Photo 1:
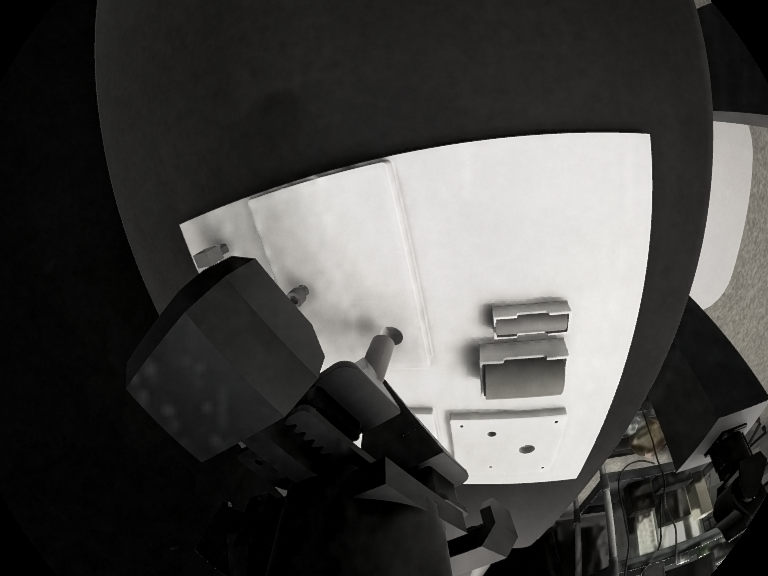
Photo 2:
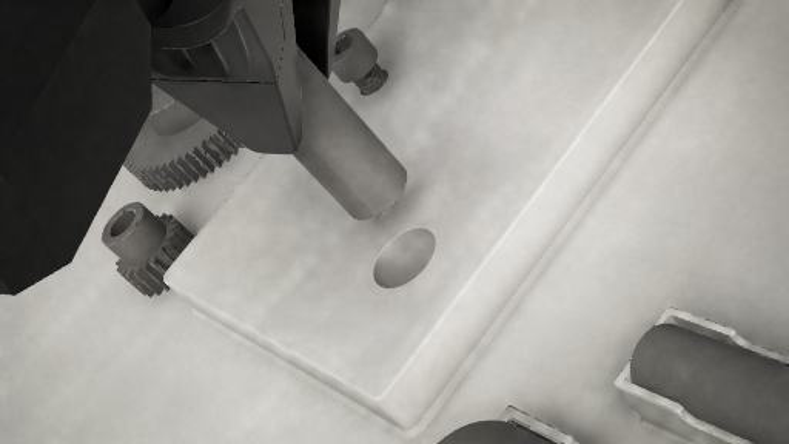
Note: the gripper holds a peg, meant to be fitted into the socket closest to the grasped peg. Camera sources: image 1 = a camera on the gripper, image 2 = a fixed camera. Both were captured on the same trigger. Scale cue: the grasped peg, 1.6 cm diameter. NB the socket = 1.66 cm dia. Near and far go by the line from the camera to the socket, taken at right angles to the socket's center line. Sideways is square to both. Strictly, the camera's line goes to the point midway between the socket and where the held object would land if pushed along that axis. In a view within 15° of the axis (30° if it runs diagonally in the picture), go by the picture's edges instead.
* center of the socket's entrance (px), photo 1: (391, 336)
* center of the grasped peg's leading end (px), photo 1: (383, 343)
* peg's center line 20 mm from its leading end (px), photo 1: (375, 363)
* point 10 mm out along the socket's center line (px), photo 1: (388, 344)
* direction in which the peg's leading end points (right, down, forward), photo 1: [0.24, -0.48, 0.85]
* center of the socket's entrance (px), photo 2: (403, 257)
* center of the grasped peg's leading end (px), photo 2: (378, 192)
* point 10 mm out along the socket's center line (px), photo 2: (378, 230)
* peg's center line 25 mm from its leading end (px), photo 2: (311, 119)
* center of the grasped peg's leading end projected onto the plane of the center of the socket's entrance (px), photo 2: (418, 236)
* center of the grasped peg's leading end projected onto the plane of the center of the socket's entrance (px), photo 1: (389, 329)
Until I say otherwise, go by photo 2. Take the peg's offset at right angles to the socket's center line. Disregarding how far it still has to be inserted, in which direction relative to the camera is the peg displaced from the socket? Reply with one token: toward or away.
away
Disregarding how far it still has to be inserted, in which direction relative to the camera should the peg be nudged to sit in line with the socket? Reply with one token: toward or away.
toward
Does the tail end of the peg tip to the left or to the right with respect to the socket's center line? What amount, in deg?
0°
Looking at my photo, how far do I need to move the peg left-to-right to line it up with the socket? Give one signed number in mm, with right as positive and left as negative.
-5.7 mm
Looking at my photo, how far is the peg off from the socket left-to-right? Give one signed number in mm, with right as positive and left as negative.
+5.7 mm
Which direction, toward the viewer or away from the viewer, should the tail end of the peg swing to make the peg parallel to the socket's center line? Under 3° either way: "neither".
neither
